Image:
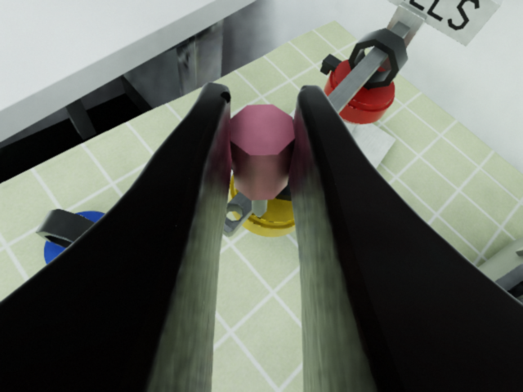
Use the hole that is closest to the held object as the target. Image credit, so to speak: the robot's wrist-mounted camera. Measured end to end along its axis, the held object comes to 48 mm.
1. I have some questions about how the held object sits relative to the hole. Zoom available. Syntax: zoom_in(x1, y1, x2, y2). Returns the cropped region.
zoom_in(220, 140, 330, 250)
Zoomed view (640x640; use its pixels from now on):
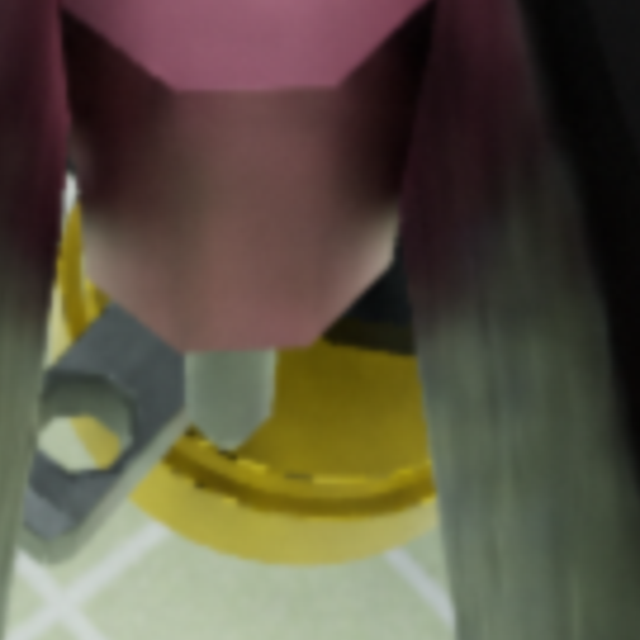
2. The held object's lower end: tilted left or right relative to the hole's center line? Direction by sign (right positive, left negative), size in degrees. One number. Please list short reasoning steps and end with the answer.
Lower end at (227, 435)
30 mm back along its center line: (236, 176)
If it were straight, that would be at (320, 192)
The difference has a component of 84.8 px left
At about 20.77 px/mm, that's 84.8 / 20.77 = 4.1 mm
Its back end leans asin(4.1 / 30) = 8° that way, so its lower end points right
Answer: +8
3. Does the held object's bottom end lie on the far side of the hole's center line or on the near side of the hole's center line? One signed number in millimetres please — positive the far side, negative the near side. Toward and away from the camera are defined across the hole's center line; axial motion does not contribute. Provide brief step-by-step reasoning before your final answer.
Lower end at (227, 435), hole at (84, 422)
Gap along the axis ≈ 10.5 mm
Pushed straight in, it lands at (203, 496)
Its miss has a component of 37.6 px to the near side
Scale that way ≈ 13.68 px/mm
Offset = 37.6 / 13.68 = 2.7 mm
Answer: -2.7
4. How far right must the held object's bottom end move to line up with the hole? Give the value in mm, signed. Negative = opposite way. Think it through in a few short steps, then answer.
Lower end at (227, 435), hole at (84, 422)
Gap along the axis ≈ 10.5 mm
Pushed straight in, it lands at (203, 496)
Its miss has a component of 135.5 px right
Scale that way ≈ 14.83 px/mm
Offset = 135.5 / 14.83 = 9.1 mm
Answer: -9.1
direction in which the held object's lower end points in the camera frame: [-0.02, 0.47, 0.88]
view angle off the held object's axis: 24°
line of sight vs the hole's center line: 24°
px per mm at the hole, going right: 14.8
